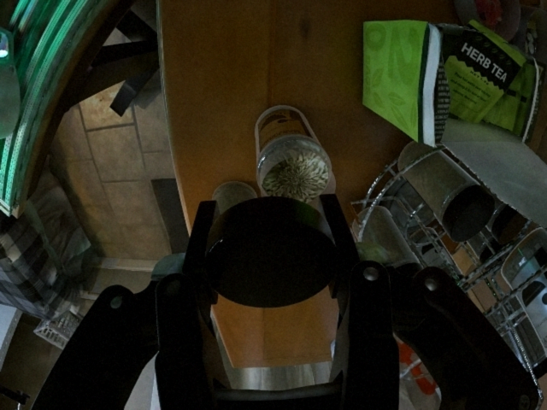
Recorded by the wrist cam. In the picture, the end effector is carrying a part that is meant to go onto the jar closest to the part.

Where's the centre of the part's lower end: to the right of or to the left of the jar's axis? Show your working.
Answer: Leading end at (269, 247), jar at (295, 179)
Gap along the axis ≈ 56.4 mm
Pushed straight on, it lands at (263, 168)
Its miss has a component of 30.2 px to the left
Scale that way ≈ 1.84 px/mm
Offset = 30.2 / 1.84 = 16.4 mm
=> Left

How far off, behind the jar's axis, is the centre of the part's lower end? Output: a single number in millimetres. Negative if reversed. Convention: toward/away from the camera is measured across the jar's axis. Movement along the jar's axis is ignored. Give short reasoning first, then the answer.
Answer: Leading end at (269, 247), jar at (295, 179)
Gap along the axis ≈ 56.4 mm
Pushed straight on, it lands at (263, 168)
Its miss has a component of 16.5 px toward the viewer
Scale that way ≈ 1.57 px/mm
Offset = 16.5 / 1.57 = 10.5 mm
=> -10.5

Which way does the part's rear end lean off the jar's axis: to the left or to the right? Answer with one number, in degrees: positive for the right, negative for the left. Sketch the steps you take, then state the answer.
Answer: Leading end at (269, 247)
10 mm back along its center line: (271, 268)
If it were straight, that would be at (271, 269)
The difference has a component of 0.1 px to the right
At about 3.02 px/mm, that's 0.1 / 3.02 = 0.0 mm
Its rear end leans asin(0.0 / 10) = 0° that way
=> 0

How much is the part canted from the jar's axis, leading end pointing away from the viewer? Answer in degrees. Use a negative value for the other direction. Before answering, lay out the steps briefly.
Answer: Leading end at (269, 247)
10 mm back along its center line: (271, 268)
If it were straight, that would be at (271, 269)
The difference has a component of 0.4 px toward the viewer
At about 1.86 px/mm, that's 0.4 / 1.86 = 0.2 mm
Its rear end leans asin(0.2 / 10) = 1° that way, so its leading end points away from the viewer
=> 1

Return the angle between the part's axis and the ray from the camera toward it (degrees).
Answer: 46 degrees

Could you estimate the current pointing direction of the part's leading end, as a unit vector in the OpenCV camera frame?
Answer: [-0.07, -0.59, 0.80]

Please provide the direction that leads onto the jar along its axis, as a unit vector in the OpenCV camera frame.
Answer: [-0.07, -0.61, 0.79]

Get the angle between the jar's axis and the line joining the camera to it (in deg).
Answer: 33 degrees
